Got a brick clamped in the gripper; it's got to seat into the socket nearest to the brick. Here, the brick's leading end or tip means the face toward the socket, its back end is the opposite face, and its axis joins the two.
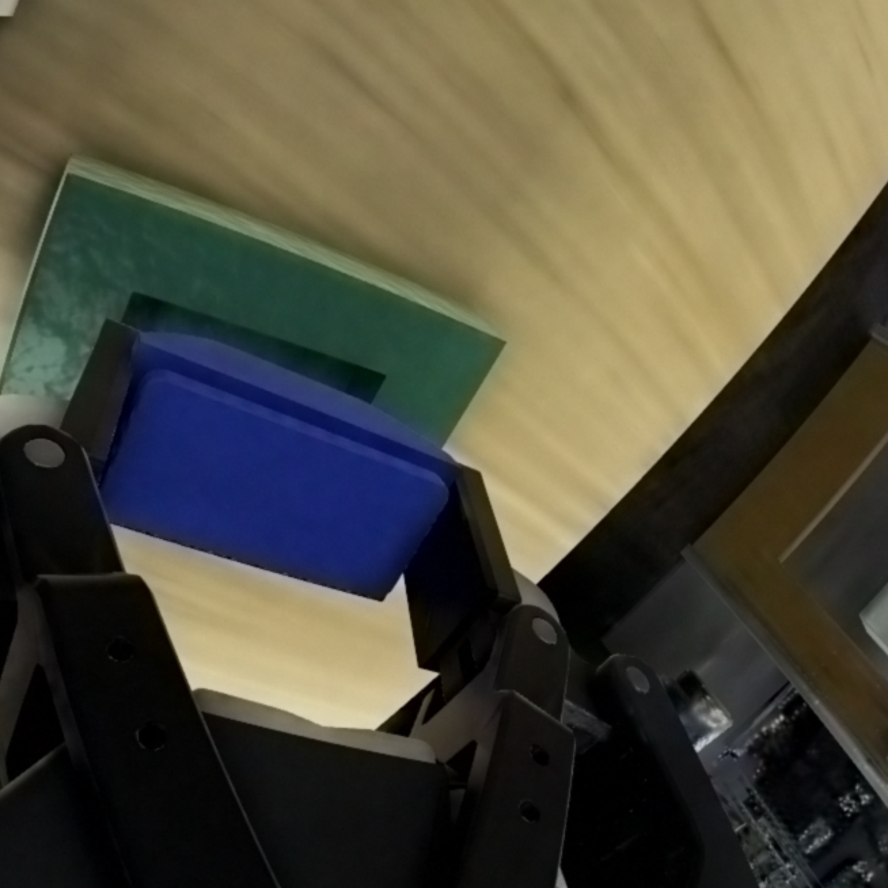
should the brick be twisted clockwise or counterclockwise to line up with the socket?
counterclockwise
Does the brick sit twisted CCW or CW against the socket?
It sits twisted 3° CW.
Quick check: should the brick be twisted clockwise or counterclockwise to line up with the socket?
counterclockwise
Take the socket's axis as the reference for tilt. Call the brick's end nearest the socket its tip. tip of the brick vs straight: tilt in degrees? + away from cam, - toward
+8°
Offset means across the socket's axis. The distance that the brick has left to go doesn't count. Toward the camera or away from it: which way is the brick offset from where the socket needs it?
Toward
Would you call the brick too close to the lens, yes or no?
Yes
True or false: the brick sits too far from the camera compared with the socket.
False
